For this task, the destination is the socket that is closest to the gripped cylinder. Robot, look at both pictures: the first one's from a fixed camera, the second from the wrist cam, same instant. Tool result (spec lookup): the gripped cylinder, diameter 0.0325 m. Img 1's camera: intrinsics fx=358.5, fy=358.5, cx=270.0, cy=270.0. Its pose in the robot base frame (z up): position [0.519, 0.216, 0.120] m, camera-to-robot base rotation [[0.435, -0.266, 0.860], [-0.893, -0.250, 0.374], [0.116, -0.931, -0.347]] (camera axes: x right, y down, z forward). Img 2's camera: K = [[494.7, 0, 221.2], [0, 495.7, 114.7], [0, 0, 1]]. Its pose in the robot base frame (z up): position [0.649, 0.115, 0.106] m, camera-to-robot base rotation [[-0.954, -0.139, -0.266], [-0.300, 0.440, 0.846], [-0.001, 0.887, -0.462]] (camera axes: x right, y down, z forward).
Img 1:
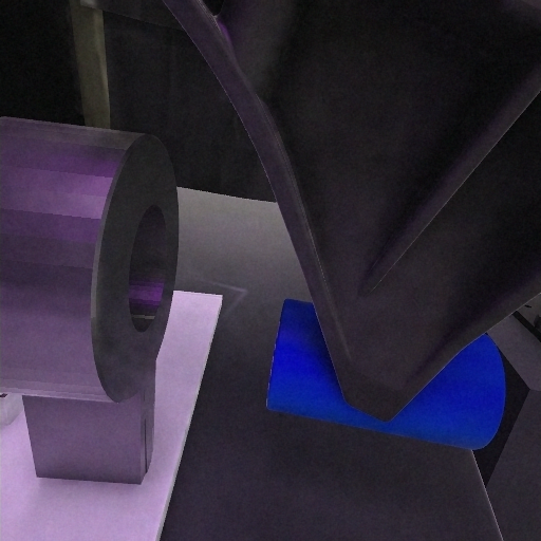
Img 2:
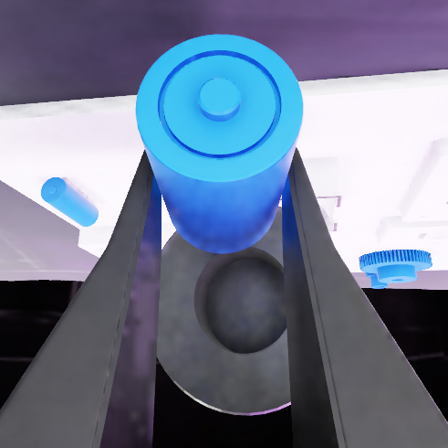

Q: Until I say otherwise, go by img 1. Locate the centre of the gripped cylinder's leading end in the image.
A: [274, 351]

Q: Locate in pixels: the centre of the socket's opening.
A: [150, 268]

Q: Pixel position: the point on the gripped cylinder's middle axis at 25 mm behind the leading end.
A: [358, 366]

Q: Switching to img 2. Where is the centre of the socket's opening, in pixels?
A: [243, 297]

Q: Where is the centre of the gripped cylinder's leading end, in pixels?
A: [222, 198]

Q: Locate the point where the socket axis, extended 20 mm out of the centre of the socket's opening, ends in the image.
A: [234, 288]

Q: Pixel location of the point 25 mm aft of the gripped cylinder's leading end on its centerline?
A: [221, 166]

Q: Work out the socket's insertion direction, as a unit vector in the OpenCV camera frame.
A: [0.16, 0.46, 0.88]

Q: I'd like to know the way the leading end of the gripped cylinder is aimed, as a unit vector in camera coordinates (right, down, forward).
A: [0.01, 0.47, 0.88]

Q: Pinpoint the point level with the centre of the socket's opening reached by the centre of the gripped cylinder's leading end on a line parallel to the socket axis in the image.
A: [238, 229]

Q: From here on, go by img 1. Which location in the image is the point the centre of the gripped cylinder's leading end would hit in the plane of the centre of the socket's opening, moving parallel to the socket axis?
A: [152, 340]

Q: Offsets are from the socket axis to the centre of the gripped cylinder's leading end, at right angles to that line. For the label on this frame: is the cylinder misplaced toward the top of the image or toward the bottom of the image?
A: Bottom

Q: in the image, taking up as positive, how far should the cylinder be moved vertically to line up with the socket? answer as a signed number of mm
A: +19.9 mm

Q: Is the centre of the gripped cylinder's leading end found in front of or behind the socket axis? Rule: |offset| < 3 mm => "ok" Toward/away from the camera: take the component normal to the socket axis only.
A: Behind

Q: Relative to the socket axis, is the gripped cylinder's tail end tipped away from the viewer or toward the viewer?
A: Toward

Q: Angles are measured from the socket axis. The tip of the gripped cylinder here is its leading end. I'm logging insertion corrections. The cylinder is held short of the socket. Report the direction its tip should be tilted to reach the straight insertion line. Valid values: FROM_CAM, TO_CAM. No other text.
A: TO_CAM

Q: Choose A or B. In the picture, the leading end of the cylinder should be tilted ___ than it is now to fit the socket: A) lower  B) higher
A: A

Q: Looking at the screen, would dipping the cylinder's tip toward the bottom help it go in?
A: Yes
